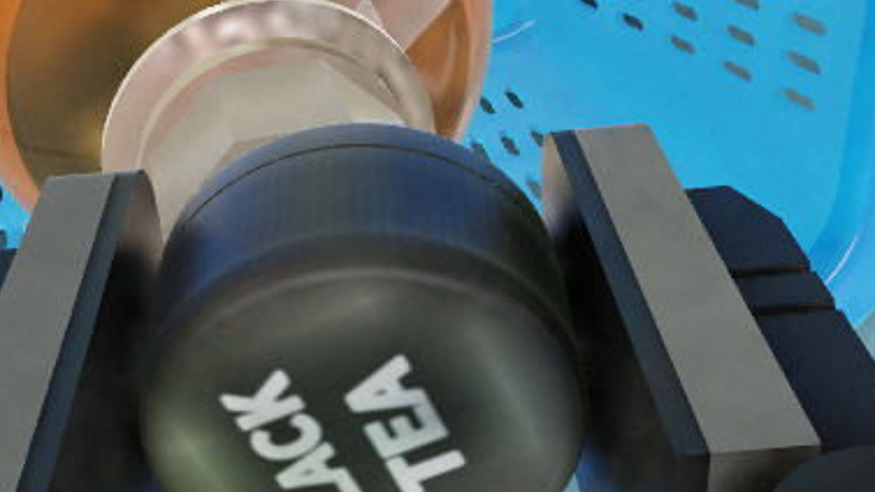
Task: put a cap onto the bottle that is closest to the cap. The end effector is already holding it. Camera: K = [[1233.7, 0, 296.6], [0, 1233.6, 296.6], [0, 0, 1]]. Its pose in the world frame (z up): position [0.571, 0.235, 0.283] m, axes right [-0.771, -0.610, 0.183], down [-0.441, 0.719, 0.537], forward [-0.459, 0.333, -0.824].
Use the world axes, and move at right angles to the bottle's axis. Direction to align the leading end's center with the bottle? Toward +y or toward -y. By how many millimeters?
+y, 3.0 mm
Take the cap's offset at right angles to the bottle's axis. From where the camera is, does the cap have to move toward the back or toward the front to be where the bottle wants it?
back
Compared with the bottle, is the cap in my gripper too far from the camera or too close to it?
It's too close to the camera.
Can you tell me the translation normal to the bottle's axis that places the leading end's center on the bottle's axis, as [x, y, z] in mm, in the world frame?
[-0.2, 3.0, 0.0]
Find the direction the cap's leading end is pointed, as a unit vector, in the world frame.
[-0.15, -0.14, -0.98]
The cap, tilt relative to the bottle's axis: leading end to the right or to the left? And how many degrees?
Right, 11 deg
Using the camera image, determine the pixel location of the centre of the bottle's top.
(306, 255)
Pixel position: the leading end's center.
(357, 302)
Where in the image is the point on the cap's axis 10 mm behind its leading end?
(360, 384)
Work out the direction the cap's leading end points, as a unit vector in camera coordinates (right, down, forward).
[0.02, -0.56, 0.83]
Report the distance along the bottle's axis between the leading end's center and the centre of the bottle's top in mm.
11.2 mm
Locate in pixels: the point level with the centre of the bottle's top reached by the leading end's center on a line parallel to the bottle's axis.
(327, 228)
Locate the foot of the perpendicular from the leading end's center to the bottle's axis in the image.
(334, 331)
